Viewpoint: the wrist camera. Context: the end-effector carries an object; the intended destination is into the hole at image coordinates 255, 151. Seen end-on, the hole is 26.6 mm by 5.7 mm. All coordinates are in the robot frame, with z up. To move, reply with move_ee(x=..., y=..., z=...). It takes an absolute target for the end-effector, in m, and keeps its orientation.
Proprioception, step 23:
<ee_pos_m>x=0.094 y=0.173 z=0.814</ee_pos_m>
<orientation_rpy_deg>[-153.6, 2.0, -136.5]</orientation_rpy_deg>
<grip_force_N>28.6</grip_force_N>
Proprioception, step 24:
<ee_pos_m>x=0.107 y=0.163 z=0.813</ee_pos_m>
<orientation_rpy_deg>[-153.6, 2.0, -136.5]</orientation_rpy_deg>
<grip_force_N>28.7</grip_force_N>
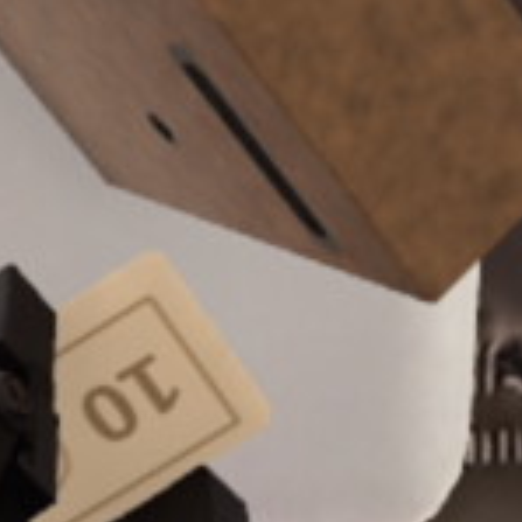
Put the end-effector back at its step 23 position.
move_ee(x=0.094, y=0.173, z=0.814)
